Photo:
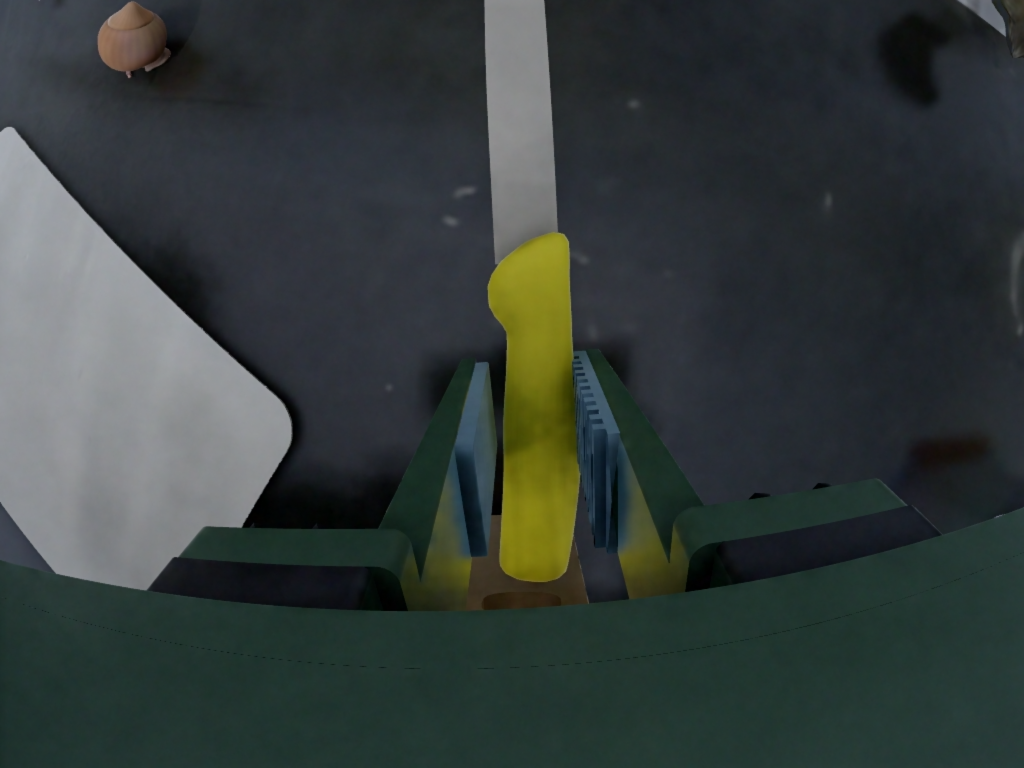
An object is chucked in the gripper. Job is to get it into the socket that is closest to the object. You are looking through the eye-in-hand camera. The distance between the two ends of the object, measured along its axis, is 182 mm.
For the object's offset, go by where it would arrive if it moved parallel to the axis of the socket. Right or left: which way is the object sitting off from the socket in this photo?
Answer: right
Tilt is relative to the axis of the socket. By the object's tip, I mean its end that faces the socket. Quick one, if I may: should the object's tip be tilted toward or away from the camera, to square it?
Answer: Toward
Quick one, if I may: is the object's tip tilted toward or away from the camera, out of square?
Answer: Away
